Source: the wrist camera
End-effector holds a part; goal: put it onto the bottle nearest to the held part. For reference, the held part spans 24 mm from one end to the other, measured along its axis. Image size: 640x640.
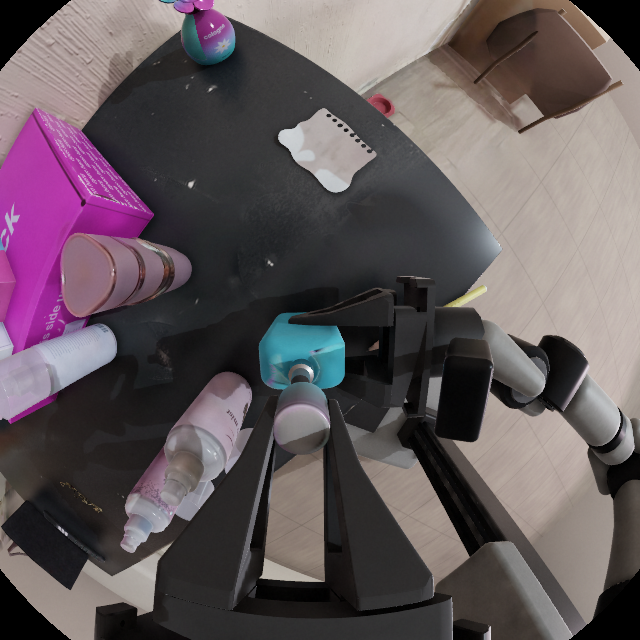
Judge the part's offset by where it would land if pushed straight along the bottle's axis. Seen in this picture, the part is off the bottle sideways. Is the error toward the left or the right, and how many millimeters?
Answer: Toward the right, 1.6 mm
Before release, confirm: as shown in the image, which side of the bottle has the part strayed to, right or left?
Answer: Right
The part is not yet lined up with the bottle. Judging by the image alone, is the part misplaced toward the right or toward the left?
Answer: Toward the right
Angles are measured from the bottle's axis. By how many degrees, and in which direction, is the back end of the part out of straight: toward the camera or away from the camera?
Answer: 5.1°, toward the camera
